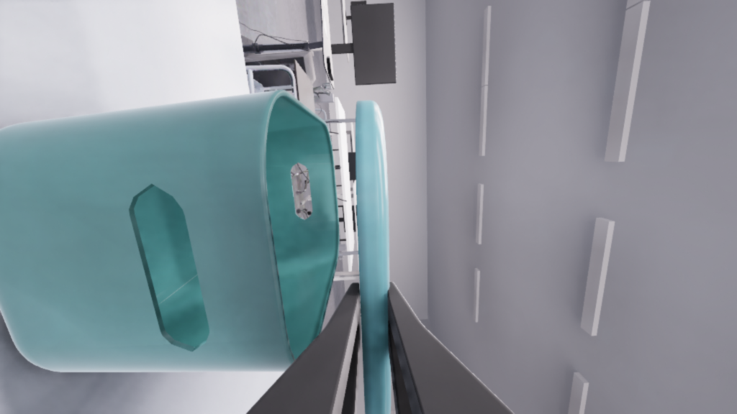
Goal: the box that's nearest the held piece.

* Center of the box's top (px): (322, 208)
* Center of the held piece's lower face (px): (365, 226)
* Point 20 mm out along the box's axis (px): (344, 207)
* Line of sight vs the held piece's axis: 89°
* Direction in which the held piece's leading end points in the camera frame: [-1.00, 0.03, 0.00]
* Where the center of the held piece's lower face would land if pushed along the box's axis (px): (320, 229)
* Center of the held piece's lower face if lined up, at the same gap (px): (363, 206)

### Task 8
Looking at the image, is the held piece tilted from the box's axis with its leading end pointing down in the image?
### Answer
No

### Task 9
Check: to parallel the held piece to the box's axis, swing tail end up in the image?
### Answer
Yes

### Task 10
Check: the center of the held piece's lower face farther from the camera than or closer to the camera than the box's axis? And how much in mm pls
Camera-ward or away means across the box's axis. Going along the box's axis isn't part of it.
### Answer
Hard to tell from this view: somewhere between 23.0 mm closer and 2.0 mm closer. A closer look or another angle would help.

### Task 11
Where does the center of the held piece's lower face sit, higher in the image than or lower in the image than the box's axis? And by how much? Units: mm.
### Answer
Lower, 18.1 mm

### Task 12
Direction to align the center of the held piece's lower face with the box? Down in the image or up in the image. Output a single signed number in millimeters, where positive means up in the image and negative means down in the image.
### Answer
18.1
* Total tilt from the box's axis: 2°
